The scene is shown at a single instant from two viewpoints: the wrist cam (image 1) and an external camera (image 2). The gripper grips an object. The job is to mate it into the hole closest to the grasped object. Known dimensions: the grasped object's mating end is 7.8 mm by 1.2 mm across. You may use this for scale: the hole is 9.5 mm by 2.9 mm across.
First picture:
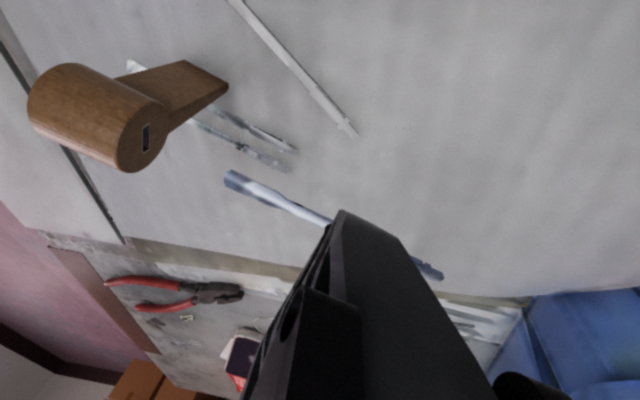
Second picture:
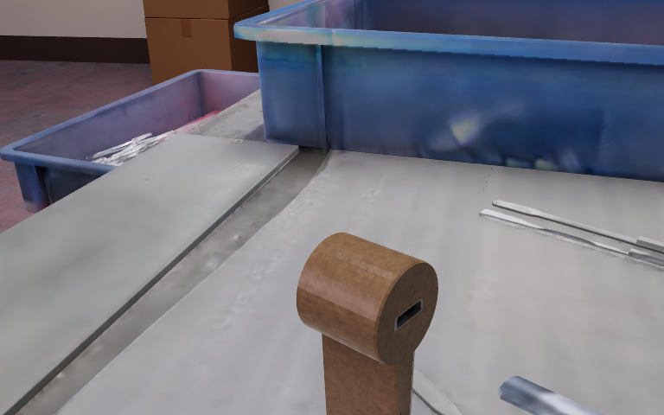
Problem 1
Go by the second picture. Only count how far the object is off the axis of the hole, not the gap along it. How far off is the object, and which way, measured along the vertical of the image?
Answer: 5.4 mm toward the bottom
